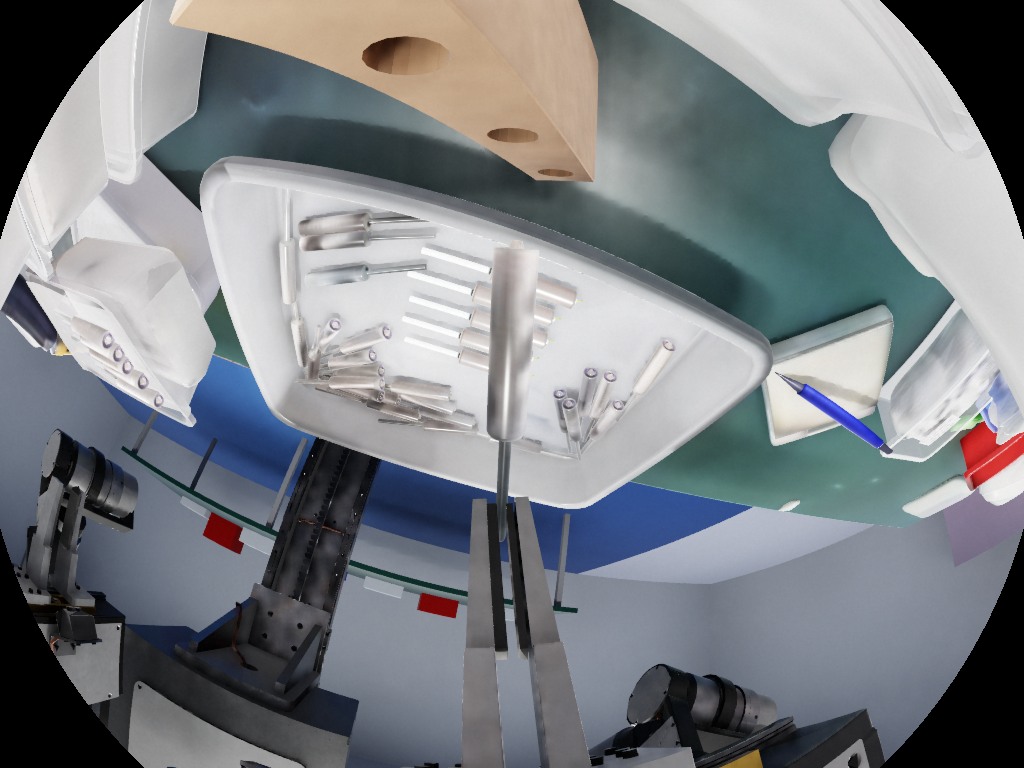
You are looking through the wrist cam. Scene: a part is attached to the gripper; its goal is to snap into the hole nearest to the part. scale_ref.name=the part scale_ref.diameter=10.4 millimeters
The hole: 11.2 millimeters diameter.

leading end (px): [516, 239]
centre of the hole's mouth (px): [513, 135]
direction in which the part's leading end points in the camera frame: [0.06, -0.93, -0.37]
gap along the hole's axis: 23.7 mm
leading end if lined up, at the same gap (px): [507, 238]
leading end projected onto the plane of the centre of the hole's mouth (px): [522, 141]

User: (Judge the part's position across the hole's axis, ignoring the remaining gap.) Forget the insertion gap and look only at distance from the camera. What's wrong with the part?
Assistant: Too far from the camera.

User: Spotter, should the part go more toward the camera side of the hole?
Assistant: Yes

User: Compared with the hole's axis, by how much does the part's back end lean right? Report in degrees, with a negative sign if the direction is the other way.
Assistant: 0

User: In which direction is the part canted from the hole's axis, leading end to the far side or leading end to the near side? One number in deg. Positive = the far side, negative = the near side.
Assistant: -1
